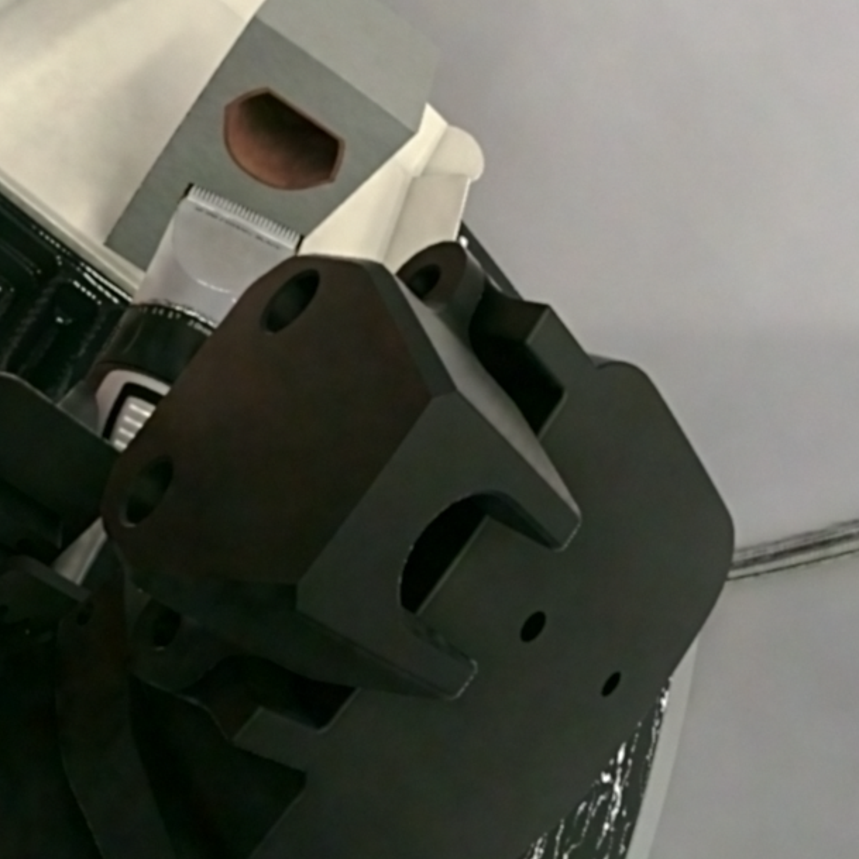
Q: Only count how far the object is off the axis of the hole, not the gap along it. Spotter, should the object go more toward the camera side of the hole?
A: Yes
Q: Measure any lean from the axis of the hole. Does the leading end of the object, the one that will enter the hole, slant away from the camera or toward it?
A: toward
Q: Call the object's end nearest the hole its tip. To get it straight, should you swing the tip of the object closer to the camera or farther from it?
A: farther
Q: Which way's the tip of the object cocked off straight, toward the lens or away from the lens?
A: Toward
